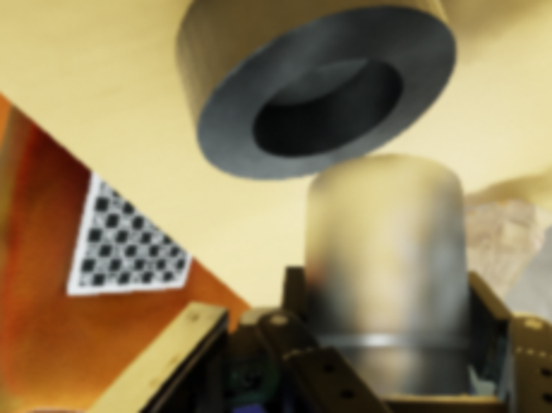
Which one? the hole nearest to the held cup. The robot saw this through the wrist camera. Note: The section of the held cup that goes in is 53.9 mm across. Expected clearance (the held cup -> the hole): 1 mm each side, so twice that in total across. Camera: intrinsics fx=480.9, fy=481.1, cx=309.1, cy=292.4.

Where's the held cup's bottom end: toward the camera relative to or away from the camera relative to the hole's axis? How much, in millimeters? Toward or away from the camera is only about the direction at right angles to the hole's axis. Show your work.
Leading end at (382, 181), hole at (328, 115)
Gap along the axis ≈ 29.5 mm
Pushed straight in, it lands at (355, 108)
Its miss has a component of 5.1 px away from the camera
Scale that way ≈ 1.41 px/mm
Offset = 5.1 / 1.41 = 3.6 mm
Final answer: Away, 3.6 mm
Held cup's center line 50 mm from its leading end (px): (384, 324)
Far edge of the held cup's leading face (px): (388, 204)
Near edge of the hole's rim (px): (309, 71)
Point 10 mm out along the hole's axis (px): (336, 139)
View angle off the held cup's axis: 68 degrees
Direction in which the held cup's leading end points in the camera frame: [0.01, -0.99, 0.16]
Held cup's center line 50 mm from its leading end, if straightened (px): (432, 316)
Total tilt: 18 degrees
